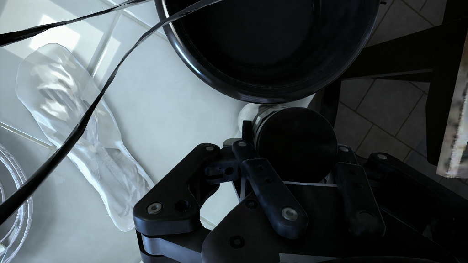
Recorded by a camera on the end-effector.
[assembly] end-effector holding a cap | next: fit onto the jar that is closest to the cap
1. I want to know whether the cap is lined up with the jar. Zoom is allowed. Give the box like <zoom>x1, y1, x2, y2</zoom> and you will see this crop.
<zoom>220, 90, 360, 230</zoom>
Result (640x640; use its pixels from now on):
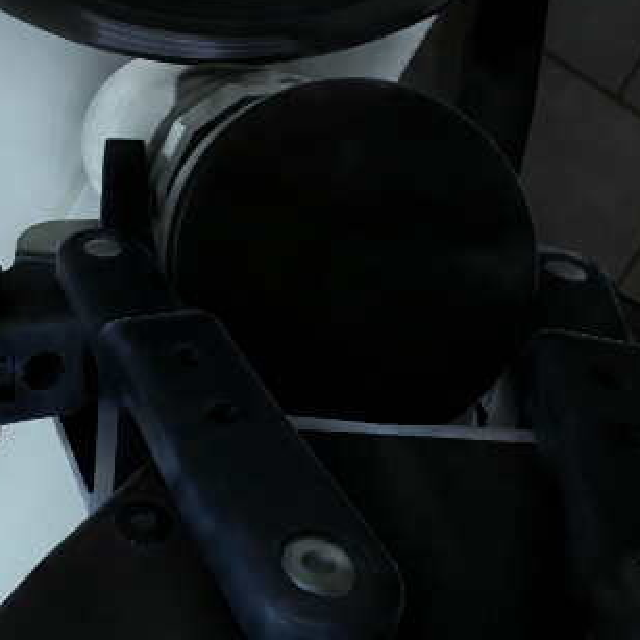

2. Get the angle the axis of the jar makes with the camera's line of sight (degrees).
21

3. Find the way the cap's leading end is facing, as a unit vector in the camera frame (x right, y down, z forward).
[-0.01, -0.01, 1.00]

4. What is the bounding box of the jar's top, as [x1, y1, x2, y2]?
[156, 82, 399, 326]

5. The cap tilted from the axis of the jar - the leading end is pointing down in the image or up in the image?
down

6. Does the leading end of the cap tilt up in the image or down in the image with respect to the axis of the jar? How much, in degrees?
10° down

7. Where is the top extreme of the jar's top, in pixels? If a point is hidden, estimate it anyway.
(284, 79)

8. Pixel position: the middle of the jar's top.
(279, 206)

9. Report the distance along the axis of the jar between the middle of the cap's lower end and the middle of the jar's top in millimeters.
24.6 mm

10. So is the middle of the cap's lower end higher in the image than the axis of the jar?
no

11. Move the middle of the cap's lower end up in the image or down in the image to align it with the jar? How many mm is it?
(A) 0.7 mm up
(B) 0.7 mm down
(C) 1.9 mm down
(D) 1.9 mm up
D

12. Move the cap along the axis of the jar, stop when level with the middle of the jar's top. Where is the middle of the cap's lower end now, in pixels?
(271, 218)

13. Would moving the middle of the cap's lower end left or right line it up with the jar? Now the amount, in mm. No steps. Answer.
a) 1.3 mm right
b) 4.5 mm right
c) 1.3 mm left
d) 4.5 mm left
a

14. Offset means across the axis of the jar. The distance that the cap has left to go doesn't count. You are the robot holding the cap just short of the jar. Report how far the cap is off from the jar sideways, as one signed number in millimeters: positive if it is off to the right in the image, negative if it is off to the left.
-1.3 mm

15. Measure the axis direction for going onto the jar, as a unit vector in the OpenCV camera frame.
[-0.10, -0.18, 0.98]

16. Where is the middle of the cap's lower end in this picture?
(328, 258)

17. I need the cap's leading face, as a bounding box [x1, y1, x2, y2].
[156, 85, 500, 430]
